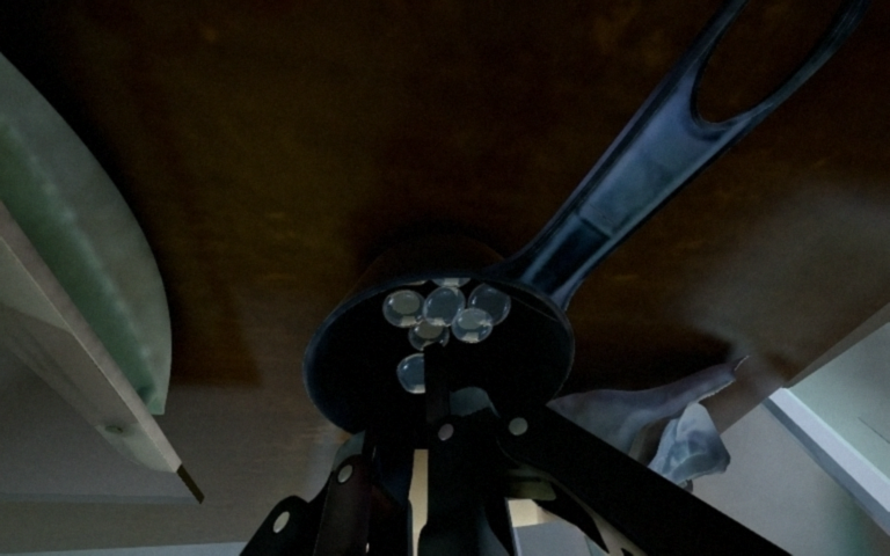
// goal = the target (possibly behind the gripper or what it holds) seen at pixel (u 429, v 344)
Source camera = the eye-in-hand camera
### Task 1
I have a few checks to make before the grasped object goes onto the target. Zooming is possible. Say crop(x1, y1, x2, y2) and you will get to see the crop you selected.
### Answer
crop(360, 300, 480, 420)
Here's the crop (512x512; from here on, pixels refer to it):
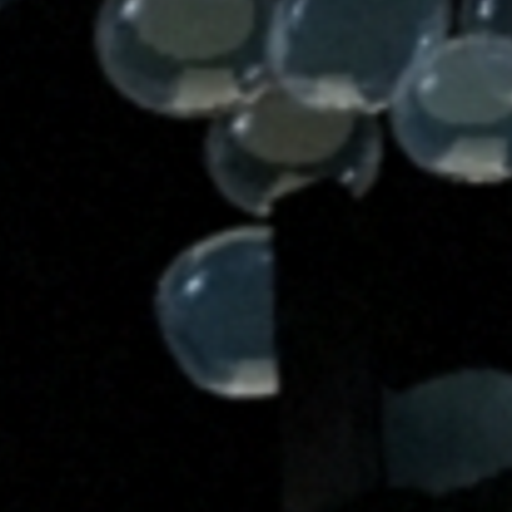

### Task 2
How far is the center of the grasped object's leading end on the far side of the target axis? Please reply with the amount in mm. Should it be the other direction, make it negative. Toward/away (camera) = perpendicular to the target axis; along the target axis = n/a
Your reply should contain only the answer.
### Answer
2.3

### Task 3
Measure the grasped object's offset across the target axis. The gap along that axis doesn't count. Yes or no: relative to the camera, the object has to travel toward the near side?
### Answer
Yes

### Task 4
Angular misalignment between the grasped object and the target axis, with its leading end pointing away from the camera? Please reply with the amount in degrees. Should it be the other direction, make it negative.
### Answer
10

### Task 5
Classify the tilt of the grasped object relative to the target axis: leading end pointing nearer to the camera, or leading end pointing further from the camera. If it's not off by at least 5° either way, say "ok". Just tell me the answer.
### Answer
further

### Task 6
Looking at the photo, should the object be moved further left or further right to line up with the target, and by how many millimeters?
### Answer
Further right, 4.3 mm

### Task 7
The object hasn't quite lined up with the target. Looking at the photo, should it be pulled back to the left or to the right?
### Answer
It should be pulled back to the right.
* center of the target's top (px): (296, 188)
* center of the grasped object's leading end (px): (255, 287)
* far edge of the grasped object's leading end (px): (257, 355)
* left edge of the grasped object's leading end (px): (163, 291)
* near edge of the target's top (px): (295, 150)
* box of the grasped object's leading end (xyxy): [163, 215, 346, 354]
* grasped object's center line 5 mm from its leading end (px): (255, 324)
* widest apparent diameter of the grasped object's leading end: 183 px
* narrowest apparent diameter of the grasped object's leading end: 139 px
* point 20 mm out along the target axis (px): (302, 353)
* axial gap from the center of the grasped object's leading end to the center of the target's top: 10.6 mm
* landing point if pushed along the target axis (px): (255, 204)
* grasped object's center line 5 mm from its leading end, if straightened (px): (255, 330)
